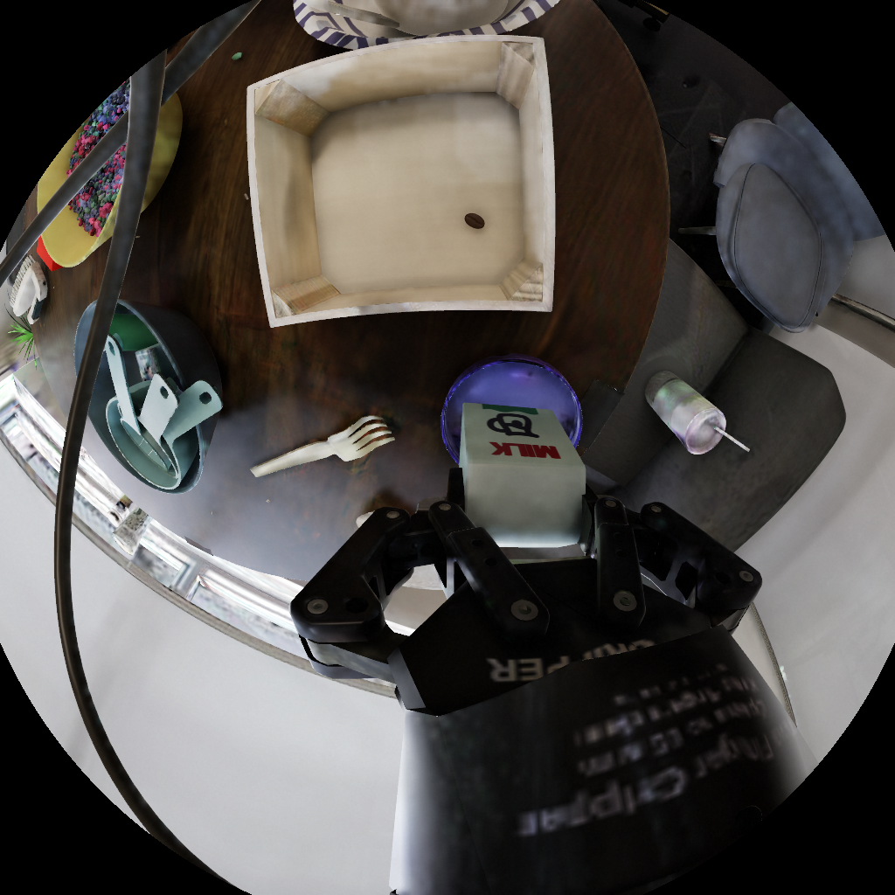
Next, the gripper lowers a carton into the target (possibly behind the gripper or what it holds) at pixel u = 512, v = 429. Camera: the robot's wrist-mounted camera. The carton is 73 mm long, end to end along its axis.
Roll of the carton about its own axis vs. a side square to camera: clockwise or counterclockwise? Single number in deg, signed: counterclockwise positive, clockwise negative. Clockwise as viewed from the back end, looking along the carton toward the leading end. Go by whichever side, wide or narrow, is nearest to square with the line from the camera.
-19
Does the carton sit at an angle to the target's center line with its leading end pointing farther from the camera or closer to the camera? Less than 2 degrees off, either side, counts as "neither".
neither
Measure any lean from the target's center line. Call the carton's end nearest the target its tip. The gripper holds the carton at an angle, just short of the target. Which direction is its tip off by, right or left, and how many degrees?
Left, 4 degrees
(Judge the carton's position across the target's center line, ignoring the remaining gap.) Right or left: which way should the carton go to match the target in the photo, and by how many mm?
Right, 7 mm
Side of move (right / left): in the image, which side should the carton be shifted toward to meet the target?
Right
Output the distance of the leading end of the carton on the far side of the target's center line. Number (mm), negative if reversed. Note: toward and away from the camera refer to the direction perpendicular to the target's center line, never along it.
-6
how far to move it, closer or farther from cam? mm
farther, 6 mm
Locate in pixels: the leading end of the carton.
(503,444)
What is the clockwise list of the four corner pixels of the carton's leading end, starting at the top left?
(463,401), (554,408), (537,480), (456,475)
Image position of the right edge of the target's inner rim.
(581,420)
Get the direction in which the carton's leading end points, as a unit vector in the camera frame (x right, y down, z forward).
[0.03, -0.54, 0.84]
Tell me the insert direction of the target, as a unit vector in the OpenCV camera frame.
[0.09, -0.56, 0.82]
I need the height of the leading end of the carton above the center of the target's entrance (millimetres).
26 mm
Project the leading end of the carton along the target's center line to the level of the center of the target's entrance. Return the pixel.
(501,421)
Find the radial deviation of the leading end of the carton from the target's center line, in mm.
9 mm
